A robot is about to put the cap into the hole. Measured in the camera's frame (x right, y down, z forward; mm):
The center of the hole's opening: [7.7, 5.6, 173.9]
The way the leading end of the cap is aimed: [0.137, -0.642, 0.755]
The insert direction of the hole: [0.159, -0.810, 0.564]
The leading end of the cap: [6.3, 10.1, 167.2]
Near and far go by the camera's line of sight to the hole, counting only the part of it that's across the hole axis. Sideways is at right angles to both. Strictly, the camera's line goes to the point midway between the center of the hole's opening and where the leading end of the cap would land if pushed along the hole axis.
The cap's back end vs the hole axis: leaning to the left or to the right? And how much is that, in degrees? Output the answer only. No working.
right, 0.3°
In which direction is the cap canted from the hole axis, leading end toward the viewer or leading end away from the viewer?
away
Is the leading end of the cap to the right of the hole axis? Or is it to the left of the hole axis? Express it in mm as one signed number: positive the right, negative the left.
-0.4
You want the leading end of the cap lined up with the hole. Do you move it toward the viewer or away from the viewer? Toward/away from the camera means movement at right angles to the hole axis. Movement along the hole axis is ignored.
away
